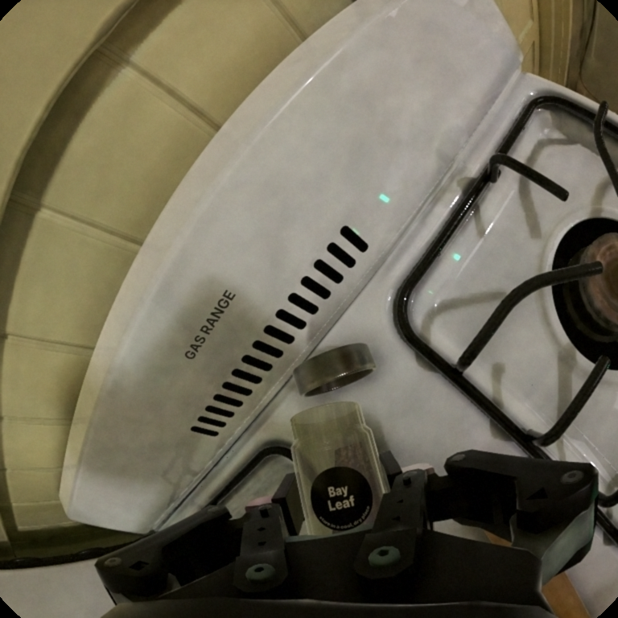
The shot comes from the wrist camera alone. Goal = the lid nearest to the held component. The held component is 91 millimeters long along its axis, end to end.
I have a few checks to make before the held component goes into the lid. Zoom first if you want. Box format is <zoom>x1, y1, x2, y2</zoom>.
<zoom>180, 320, 460, 600</zoom>
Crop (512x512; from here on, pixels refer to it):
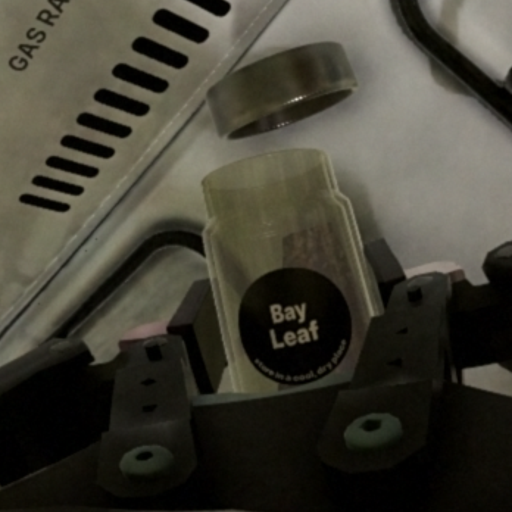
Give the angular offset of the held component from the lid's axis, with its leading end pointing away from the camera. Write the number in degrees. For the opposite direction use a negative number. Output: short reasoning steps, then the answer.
If it were straight, the held component would be seen about 87° from end-on
It's seen about 76° from end-on
Its tail end leans 87 - 76 = 11° toward the camera, so its leading end points away from the camera
So: +11
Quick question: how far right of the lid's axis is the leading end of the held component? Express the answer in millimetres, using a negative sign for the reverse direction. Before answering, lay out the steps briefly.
Leading end at (264, 171), lid at (290, 115)
Gap along the axis ≈ 12.5 mm
Pushed straight in, it lands at (250, 131)
Its miss has a component of 43.0 px left
Scale that way ≈ 3.44 px/mm
Offset = 43.0 / 3.44 = 12.5 mm
So: -12.5
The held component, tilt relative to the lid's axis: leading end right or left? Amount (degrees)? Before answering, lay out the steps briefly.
Leading end at (264, 171)
50 mm back along its center line: (305, 338)
If it were straight, that would be at (322, 326)
The difference has a component of 18.3 px left
At about 3.64 px/mm, that's 18.3 / 3.64 = 5.0 mm
Its tail end leans asin(5.0 / 50) = 6° that way, so its leading end points right
So: right, 6°
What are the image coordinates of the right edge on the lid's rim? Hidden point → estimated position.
(352, 91)
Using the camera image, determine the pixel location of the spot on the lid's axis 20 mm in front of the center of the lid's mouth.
(314, 180)
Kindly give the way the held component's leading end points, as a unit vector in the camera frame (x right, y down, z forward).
[-0.20, -0.79, 0.58]
